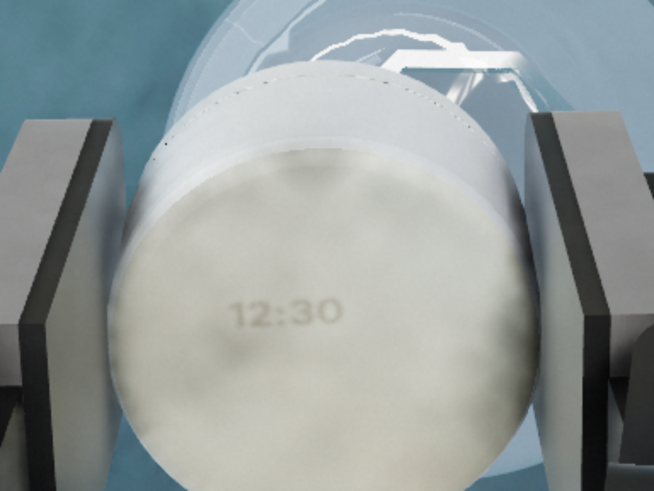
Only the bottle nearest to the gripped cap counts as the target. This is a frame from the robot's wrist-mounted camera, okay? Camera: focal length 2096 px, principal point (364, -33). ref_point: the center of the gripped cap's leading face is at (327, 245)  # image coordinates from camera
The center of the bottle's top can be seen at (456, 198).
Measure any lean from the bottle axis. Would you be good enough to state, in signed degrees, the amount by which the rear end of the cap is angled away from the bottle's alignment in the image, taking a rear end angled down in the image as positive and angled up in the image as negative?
+22°
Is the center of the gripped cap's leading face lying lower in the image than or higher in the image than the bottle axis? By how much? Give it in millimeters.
3.5 mm lower
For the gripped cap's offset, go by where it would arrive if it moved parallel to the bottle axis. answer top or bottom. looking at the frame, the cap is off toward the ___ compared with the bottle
bottom
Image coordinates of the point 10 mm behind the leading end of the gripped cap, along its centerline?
(325, 303)
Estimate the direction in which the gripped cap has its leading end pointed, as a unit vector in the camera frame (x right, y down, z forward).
[0.00, -0.30, 0.95]
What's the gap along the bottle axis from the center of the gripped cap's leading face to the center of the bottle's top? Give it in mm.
Can't tell exactly from nearly end-on: about 6 to 25 mm. A side view would help.
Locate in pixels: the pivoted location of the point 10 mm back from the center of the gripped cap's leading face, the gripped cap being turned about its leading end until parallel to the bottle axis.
(325, 253)
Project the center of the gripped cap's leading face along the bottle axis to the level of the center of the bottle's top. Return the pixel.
(328, 239)
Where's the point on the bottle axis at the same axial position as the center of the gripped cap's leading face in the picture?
(462, 201)
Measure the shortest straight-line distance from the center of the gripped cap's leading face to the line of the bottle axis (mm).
11.2
